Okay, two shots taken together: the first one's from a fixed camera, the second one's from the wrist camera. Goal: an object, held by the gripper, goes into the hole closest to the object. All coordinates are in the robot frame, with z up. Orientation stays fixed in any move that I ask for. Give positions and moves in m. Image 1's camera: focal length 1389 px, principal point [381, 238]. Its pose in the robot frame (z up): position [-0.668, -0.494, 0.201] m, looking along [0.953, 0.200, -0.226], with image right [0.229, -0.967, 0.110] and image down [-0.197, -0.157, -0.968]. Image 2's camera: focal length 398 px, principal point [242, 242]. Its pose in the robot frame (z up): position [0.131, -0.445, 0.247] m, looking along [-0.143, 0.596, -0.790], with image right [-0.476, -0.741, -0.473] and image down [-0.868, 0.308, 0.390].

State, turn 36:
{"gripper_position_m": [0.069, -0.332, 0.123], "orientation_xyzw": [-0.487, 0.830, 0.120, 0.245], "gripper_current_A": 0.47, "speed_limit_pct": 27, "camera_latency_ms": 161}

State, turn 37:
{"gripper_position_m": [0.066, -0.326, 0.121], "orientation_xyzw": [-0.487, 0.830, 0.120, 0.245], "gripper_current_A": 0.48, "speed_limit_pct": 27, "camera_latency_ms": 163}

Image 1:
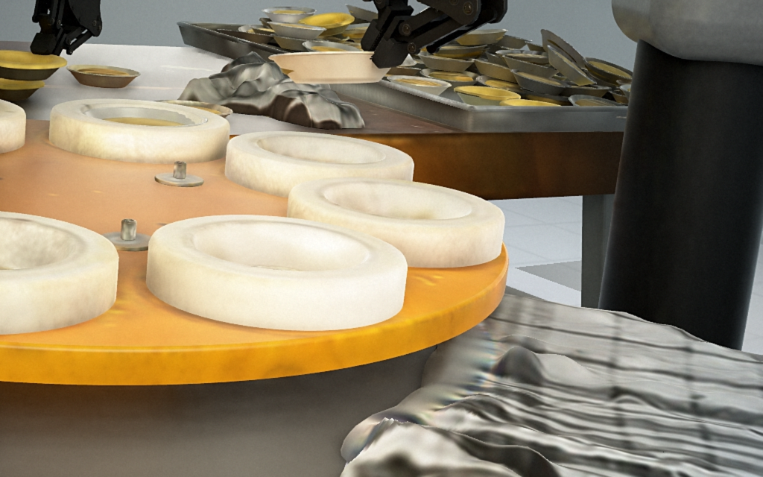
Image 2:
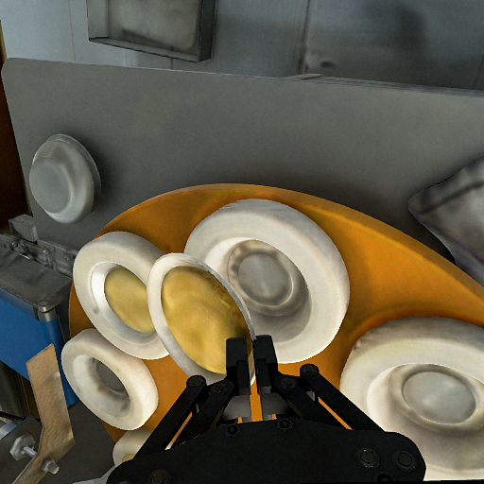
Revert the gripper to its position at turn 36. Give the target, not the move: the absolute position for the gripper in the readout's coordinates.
[0.069, -0.332, 0.123]

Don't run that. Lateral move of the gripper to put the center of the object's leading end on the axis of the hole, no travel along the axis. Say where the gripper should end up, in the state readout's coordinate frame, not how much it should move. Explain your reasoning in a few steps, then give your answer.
Now at [0.066, -0.326, 0.121]
Move by [-0.009, 0.003, 0.000]
x: 0.066 - 0.009 = 0.057
y: -0.326 + 0.003 = -0.323
z: 0.121 + 0.000 = 0.121
Answer: [0.057, -0.323, 0.121]

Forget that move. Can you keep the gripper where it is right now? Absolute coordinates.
[0.066, -0.326, 0.121]
